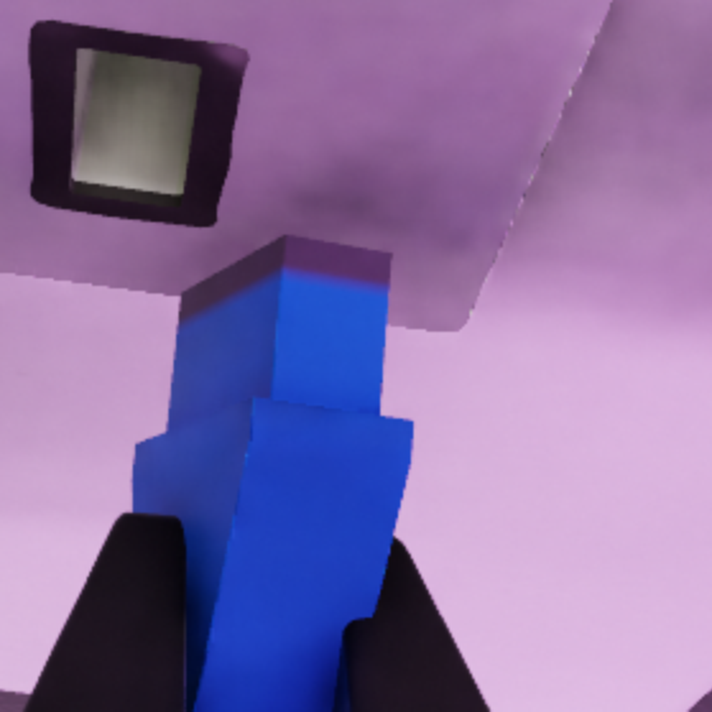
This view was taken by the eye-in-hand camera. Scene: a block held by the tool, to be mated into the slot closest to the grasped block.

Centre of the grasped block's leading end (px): (280, 273)
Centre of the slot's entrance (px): (131, 133)
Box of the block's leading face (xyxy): [180, 233, 392, 308]
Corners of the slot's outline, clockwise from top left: (73, 46), (203, 65), (182, 209), (67, 193)
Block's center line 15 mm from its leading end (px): (258, 526)
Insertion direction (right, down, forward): [0.09, -0.87, 0.48]
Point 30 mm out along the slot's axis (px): (55, 612)
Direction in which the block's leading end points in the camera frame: [0.07, -0.95, 0.31]
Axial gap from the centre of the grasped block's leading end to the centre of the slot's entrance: 8 mm
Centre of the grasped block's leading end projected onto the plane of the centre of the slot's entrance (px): (295, 153)
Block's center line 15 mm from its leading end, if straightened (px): (252, 514)

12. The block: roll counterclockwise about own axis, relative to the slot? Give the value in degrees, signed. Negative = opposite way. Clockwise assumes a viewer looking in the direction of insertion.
-16

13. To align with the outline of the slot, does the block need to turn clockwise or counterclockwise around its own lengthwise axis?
Counterclockwise

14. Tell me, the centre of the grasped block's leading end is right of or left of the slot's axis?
Right

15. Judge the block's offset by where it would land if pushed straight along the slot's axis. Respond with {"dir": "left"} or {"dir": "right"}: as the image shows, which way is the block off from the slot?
{"dir": "right"}

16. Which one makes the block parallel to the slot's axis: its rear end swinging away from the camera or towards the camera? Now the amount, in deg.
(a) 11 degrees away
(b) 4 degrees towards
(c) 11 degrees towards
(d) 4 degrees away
c

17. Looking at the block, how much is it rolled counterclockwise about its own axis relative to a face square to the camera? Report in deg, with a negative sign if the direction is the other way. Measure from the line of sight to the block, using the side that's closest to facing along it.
-20

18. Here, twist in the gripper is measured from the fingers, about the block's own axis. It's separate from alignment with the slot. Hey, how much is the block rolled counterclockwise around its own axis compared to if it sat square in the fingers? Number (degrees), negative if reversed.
-14
